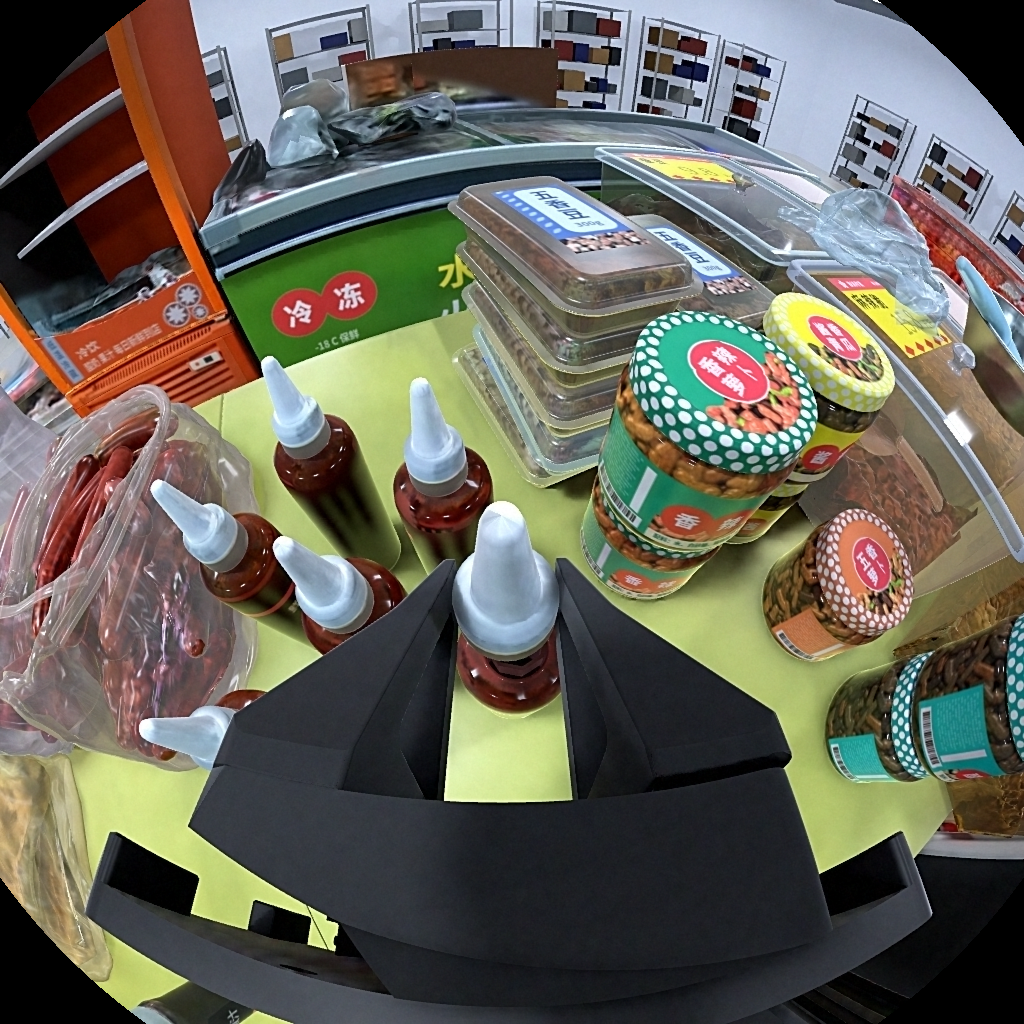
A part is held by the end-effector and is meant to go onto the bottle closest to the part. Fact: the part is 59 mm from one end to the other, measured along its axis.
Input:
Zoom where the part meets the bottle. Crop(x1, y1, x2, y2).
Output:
crop(410, 490, 630, 710)
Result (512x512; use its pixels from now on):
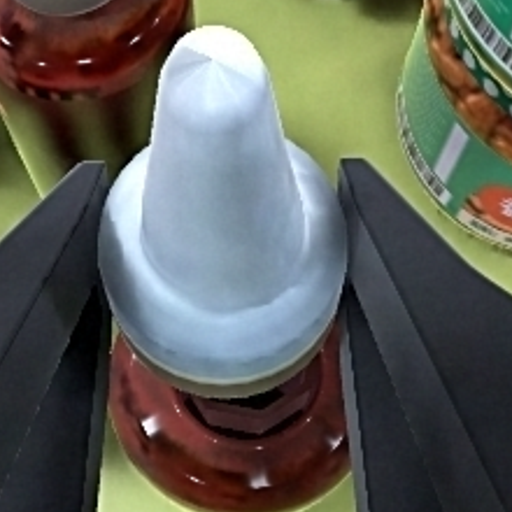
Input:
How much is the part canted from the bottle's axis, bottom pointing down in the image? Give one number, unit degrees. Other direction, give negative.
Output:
0
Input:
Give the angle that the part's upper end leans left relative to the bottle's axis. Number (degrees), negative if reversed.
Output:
0
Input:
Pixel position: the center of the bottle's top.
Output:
(248, 346)
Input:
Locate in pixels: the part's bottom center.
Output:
(224, 289)
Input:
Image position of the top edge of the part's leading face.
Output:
(225, 184)
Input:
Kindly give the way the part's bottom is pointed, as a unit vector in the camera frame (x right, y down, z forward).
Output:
[0.00, 0.49, 0.87]
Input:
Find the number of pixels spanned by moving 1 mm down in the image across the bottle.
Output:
6.5
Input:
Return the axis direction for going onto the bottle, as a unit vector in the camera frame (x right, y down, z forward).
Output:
[0.00, 0.48, 0.88]
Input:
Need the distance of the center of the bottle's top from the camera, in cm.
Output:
15.3 cm
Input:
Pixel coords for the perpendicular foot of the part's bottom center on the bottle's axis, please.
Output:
(251, 300)
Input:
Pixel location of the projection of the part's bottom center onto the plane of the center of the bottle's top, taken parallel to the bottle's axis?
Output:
(226, 337)
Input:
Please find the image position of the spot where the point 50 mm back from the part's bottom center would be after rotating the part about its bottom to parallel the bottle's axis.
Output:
(219, 120)
